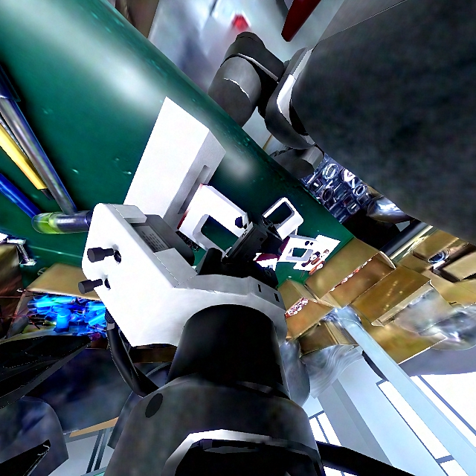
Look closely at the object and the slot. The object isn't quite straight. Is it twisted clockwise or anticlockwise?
anticlockwise

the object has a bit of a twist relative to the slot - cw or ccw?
ccw

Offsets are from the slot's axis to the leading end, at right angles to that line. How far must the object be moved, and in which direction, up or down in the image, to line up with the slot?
16.6 mm up

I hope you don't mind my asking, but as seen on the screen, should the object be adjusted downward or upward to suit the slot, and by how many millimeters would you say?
Upward, 16.6 mm

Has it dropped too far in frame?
Yes
